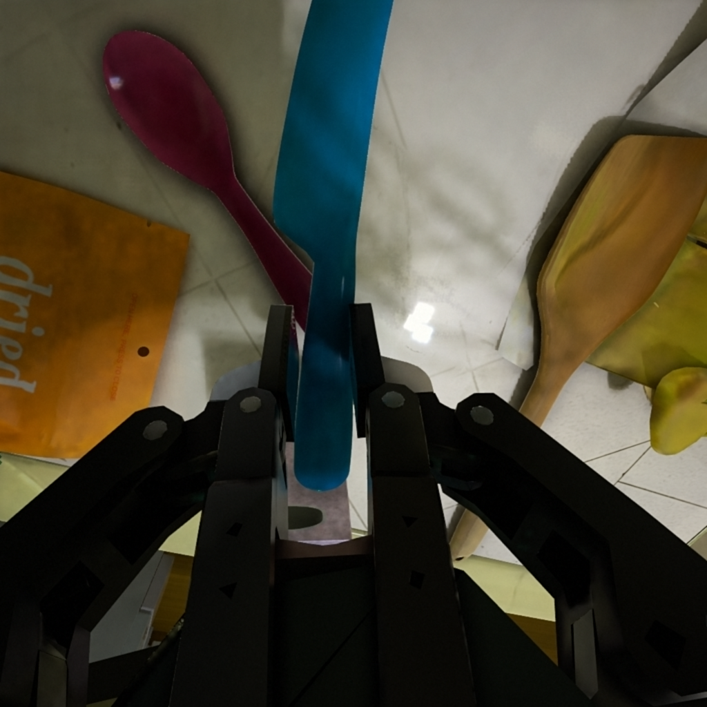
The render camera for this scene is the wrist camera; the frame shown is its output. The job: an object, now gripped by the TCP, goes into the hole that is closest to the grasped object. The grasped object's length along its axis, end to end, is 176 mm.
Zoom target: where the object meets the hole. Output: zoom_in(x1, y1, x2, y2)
zoom_in(210, 290, 470, 550)
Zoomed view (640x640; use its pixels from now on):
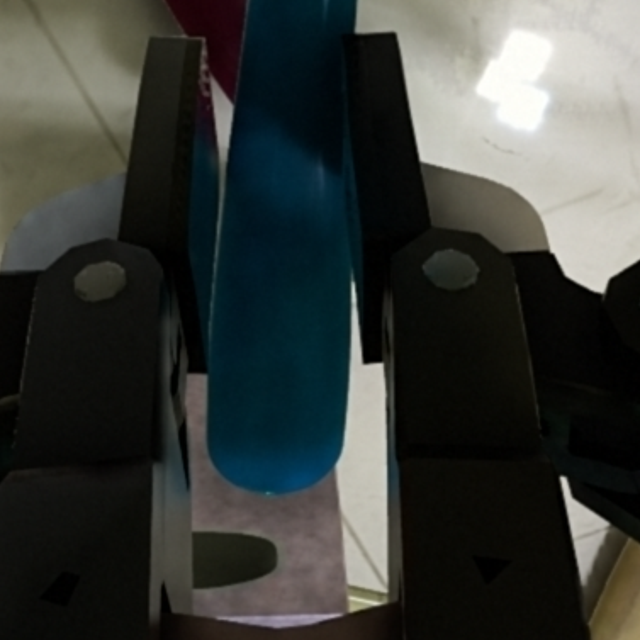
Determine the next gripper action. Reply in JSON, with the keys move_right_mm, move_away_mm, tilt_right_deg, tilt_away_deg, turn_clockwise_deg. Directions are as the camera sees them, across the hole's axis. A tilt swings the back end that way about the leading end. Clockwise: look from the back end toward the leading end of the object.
{"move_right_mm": -12.6, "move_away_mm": -4.1, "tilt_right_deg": 0, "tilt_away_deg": 3, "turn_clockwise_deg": 0}
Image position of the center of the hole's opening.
(198, 559)
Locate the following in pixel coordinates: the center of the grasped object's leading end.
(274, 486)
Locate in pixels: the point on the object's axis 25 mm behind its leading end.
(279, 378)
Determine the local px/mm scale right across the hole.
5.9
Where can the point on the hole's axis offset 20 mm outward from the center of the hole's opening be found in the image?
(198, 475)
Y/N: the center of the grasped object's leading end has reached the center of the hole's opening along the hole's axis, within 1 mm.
no
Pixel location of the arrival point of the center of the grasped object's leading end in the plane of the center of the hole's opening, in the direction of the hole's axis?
(272, 538)
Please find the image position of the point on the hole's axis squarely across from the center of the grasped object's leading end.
(198, 507)
